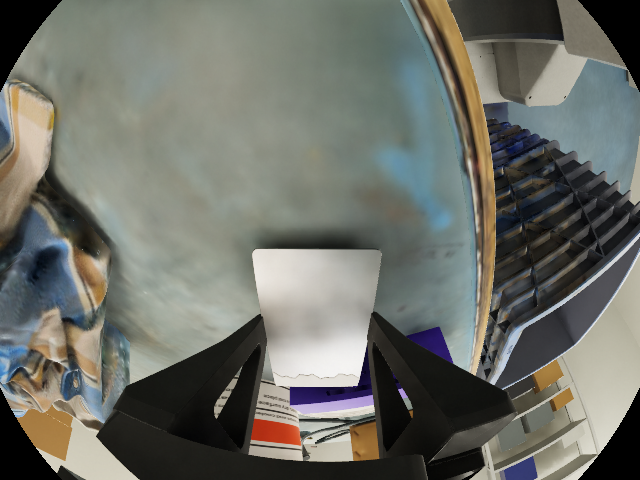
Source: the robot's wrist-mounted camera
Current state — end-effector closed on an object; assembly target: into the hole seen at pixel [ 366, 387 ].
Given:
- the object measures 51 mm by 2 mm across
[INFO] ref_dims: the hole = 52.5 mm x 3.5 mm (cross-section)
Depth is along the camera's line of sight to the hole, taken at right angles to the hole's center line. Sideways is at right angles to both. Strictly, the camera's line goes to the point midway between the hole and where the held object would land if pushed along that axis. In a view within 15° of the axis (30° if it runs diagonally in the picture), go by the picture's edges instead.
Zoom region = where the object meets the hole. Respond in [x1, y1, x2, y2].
[140, 100, 510, 470]
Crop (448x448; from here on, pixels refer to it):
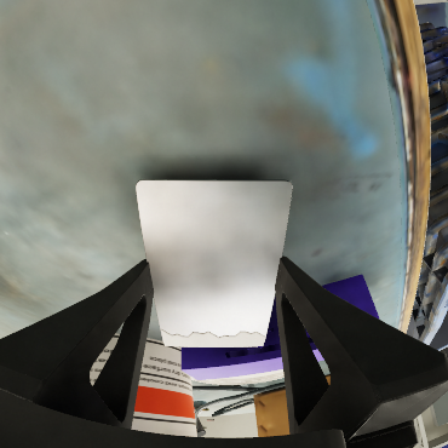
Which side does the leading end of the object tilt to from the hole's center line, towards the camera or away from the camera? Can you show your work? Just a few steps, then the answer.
Leading end at (213, 346)
50 mm back along its center line: (213, 280)
If it were straight, that would be at (181, 307)
The difference has a component of 14.2 px away from the camera
At about 2.19 px/mm, that's 14.2 / 2.19 = 6.5 mm
Its rear end leans asin(6.5 / 50) = 7° that way, so its leading end points towards the camera
=> towards
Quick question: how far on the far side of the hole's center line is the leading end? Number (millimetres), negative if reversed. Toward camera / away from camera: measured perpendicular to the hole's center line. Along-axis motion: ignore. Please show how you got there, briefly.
Leading end at (213, 346), hole at (274, 347)
Gap along the axis ≈ 9.8 mm
Pushed straight in, it lands at (218, 351)
Its miss has a component of 23.4 px away from the camera
Scale that way ≈ 1.72 px/mm
Offset = 23.4 / 1.72 = 13.6 mm
=> 13.6
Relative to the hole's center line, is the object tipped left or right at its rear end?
right
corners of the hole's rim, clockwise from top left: (224, 352), (323, 333), (324, 339), (225, 358)
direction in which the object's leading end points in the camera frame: [-0.01, 0.92, 0.40]
